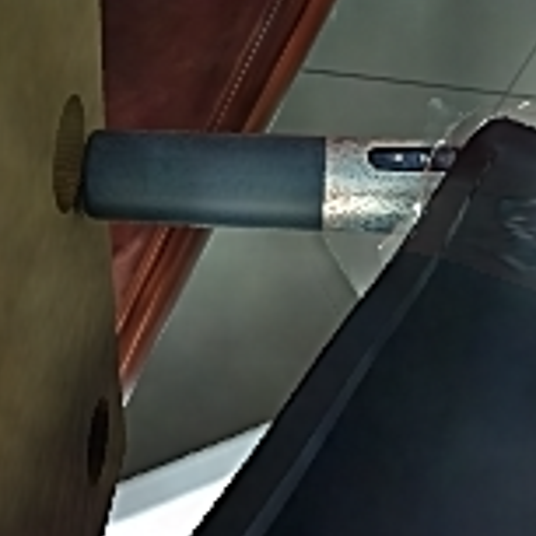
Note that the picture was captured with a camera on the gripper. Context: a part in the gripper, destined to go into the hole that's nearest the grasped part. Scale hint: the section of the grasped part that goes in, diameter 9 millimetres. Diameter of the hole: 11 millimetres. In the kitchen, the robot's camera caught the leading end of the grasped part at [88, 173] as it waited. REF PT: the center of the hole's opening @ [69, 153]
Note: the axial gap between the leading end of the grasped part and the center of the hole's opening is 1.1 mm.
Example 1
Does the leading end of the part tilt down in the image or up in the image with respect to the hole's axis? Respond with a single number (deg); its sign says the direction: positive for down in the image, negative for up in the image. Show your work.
Leading end at [88, 173]
20 mm back along its center line: [299, 183]
If it were straight, that would be at [298, 195]
The difference has a component of 12.5 px up in the image
At about 10.71 px/mm, that's 12.5 / 10.71 = 1.2 mm
Its tail end leans asin(1.2 / 20) = 3° that way, so its leading end points down in the image
Answer: 3

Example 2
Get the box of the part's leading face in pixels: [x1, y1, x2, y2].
[78, 128, 97, 219]

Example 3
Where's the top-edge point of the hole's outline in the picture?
[76, 93]

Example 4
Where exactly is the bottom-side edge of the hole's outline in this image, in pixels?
[64, 213]

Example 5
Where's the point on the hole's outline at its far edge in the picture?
[83, 155]

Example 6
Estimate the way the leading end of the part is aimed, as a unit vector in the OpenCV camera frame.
[-1.00, -0.04, -0.04]

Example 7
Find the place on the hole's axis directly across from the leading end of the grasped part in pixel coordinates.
[81, 154]

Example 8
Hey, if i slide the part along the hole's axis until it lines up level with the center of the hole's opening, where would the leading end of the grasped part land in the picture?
[77, 172]
